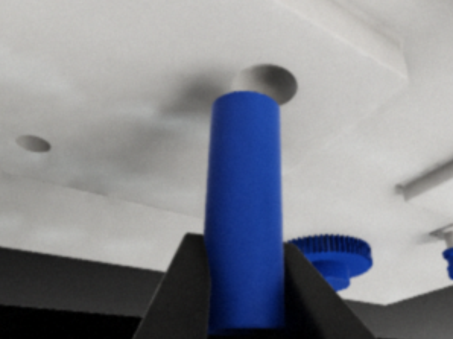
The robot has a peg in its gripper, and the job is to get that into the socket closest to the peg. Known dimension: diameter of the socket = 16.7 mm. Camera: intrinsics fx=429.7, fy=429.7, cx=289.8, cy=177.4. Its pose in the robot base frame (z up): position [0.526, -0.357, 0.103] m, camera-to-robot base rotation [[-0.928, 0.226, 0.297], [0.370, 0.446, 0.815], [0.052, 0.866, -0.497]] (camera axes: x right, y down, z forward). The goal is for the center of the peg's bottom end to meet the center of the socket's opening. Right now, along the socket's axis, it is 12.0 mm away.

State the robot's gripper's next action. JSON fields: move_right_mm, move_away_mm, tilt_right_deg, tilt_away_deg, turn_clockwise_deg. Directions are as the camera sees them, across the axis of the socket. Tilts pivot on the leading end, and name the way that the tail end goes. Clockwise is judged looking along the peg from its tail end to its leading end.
{"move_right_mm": 4.7, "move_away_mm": 5.9, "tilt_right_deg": 1, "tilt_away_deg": -5, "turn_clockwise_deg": 0}
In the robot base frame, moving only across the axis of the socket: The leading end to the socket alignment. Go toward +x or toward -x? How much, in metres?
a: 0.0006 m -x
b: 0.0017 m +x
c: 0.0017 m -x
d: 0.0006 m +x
c
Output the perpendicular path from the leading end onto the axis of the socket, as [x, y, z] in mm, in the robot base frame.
[-1.7, 7.3, 0.0]
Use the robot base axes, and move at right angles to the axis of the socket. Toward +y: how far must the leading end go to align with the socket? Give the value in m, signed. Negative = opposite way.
+0.0073
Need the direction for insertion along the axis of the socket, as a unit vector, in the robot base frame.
[0.00, 0.00, -1.00]
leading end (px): (246,109)
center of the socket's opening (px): (264,88)
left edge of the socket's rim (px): (232,88)
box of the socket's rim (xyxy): [232, 64, 296, 108]
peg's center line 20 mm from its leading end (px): (244,188)
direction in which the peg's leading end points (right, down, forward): [-0.03, -0.91, 0.42]
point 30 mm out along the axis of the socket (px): (267,189)
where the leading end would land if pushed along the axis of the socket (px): (246,71)
